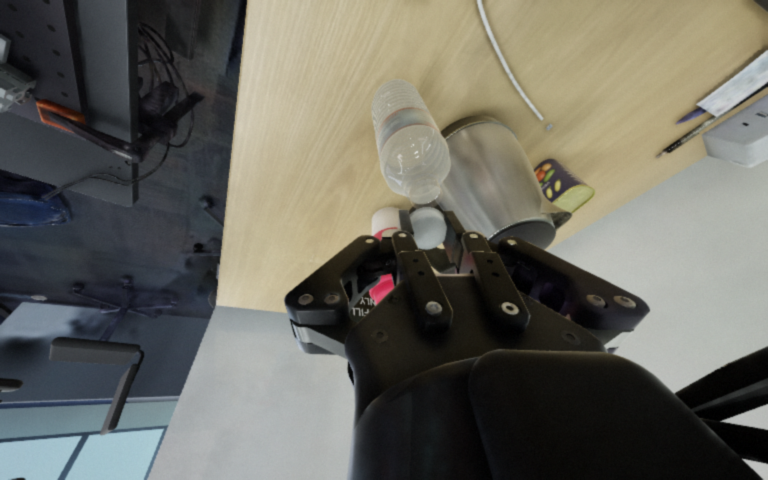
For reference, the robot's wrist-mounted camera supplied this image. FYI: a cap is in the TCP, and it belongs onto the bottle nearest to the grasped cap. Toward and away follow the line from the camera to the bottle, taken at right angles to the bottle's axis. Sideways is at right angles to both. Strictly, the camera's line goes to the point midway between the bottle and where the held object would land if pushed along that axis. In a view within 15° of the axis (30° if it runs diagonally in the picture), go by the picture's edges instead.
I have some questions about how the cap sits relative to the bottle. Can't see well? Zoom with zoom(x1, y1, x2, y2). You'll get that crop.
zoom(360, 150, 470, 260)
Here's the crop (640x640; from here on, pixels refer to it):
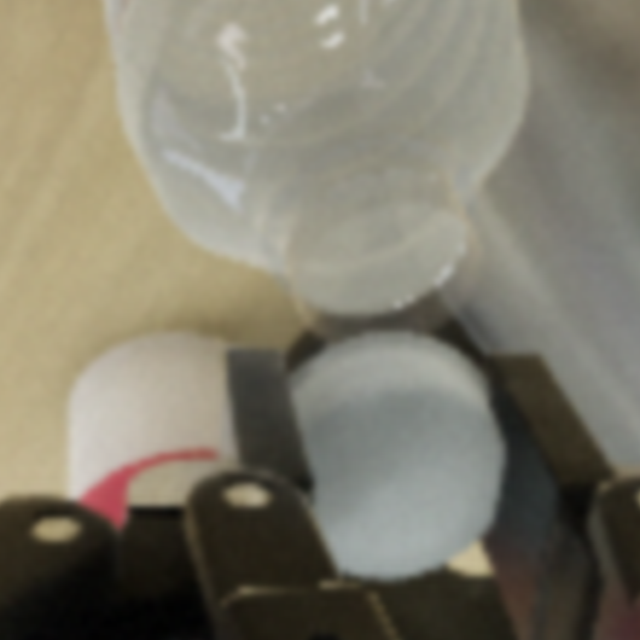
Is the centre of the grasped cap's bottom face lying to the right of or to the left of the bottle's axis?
left
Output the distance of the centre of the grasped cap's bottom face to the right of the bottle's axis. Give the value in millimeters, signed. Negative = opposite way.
-7
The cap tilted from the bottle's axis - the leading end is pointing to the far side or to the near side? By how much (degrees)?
19° to the far side
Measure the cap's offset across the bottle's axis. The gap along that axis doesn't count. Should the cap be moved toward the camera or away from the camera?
toward the camera
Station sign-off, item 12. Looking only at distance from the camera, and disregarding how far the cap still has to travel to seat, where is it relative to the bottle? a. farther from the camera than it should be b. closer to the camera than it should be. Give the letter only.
a
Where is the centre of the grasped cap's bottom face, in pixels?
(380, 439)
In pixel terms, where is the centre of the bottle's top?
(375, 246)
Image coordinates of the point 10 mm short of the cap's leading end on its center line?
(392, 479)
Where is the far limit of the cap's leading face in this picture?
(410, 530)
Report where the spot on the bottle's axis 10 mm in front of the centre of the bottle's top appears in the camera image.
(391, 293)
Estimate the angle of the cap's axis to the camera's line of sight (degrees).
30
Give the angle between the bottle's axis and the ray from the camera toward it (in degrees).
41
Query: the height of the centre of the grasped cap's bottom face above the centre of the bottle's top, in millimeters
32
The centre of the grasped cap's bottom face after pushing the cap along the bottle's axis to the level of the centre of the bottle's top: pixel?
(330, 273)
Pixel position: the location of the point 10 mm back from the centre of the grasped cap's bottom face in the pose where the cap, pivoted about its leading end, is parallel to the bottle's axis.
(398, 498)
